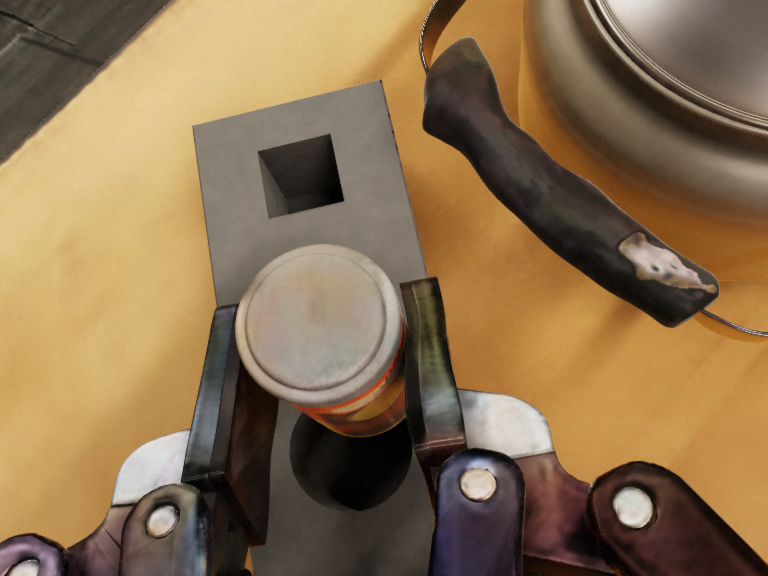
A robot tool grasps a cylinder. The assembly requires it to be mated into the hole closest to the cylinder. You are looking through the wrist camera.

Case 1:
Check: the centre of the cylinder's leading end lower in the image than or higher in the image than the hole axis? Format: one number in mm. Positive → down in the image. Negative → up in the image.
-15.1
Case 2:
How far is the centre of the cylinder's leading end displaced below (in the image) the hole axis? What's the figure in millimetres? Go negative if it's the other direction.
-15.1
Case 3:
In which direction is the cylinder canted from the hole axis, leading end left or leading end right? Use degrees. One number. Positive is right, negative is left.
0.5
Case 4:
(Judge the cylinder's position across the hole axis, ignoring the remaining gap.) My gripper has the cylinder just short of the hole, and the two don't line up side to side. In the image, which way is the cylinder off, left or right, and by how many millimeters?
Right, 2.8 mm
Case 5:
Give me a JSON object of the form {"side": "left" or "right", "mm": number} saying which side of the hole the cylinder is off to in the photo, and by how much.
{"side": "right", "mm": 2.8}
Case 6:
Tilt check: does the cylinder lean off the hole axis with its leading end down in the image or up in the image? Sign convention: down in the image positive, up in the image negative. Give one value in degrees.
0.8
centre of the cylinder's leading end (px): [362, 377]
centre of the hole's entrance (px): [350, 447]
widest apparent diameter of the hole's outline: 126 px
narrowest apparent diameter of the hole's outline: 121 px
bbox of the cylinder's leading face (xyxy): [304, 320, 421, 437]
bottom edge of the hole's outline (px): [349, 512]
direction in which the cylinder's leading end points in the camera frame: [0.12, 0.31, 0.94]
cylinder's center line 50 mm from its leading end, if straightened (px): [317, 323]
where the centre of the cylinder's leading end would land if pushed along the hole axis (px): [363, 379]
